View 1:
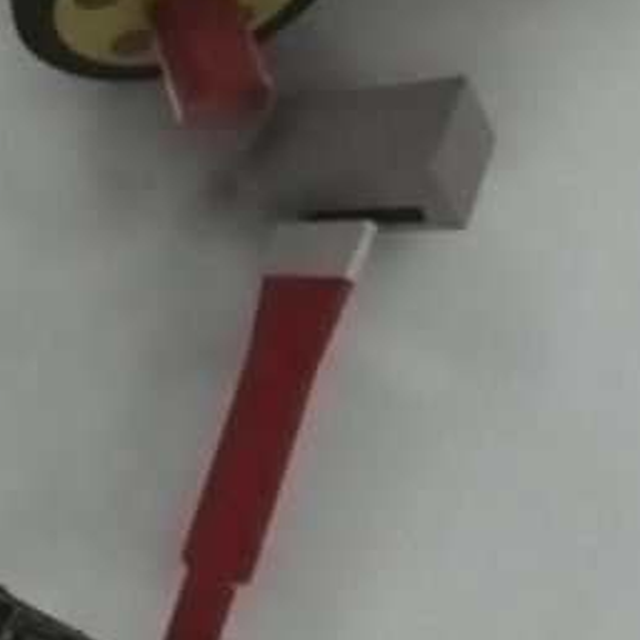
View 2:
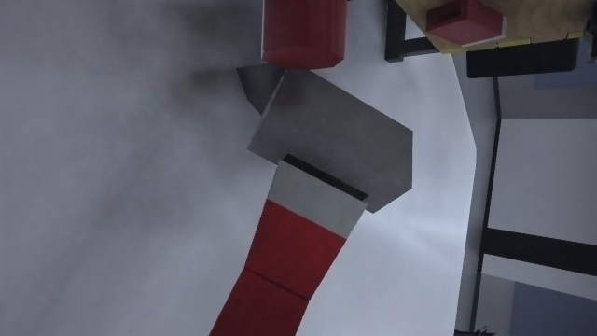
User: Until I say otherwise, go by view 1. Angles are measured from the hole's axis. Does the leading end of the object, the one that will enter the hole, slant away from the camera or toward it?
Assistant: toward
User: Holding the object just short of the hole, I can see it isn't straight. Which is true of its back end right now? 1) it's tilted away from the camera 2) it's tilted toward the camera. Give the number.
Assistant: 1
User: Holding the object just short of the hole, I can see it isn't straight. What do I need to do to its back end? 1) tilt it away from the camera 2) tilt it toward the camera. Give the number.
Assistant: 2
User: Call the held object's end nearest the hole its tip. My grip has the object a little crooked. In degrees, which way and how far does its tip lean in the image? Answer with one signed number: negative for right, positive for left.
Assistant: 6.9°
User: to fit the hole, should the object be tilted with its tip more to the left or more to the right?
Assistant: right
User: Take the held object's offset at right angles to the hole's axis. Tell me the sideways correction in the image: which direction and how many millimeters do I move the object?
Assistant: Right, 6 mm
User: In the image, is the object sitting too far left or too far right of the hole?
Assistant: Left
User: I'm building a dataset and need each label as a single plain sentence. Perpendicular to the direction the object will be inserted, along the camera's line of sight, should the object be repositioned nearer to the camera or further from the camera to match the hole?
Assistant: It should be repositioned further from the camera.
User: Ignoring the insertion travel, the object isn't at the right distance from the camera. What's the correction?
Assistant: Move it farther from the camera.
